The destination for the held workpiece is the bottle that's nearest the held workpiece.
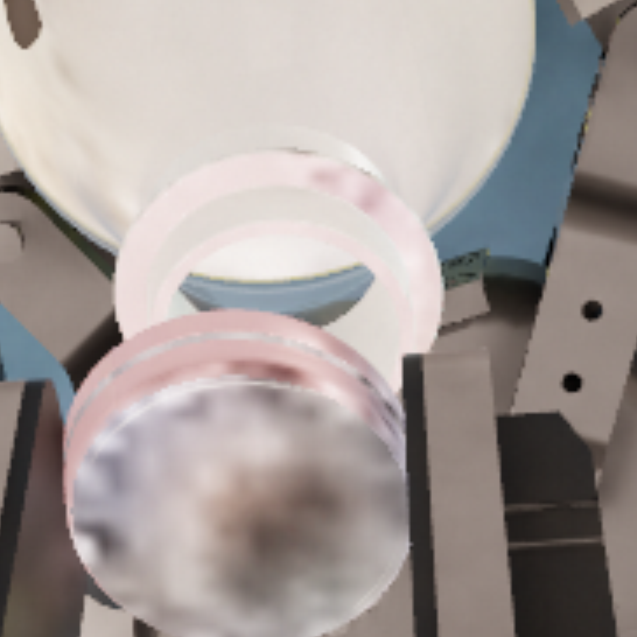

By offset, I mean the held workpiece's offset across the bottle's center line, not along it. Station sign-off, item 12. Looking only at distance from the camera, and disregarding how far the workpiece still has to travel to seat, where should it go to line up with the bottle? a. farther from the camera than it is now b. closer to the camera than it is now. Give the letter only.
a

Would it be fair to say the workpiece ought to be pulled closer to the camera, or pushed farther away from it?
pushed

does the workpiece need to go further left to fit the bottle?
no
